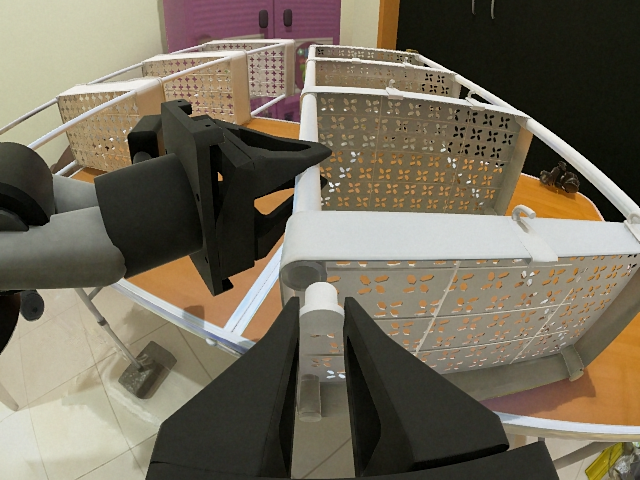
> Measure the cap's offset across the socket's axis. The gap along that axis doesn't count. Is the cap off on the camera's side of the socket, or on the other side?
the other side
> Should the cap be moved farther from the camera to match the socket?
No
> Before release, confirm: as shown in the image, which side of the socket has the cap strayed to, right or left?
Right
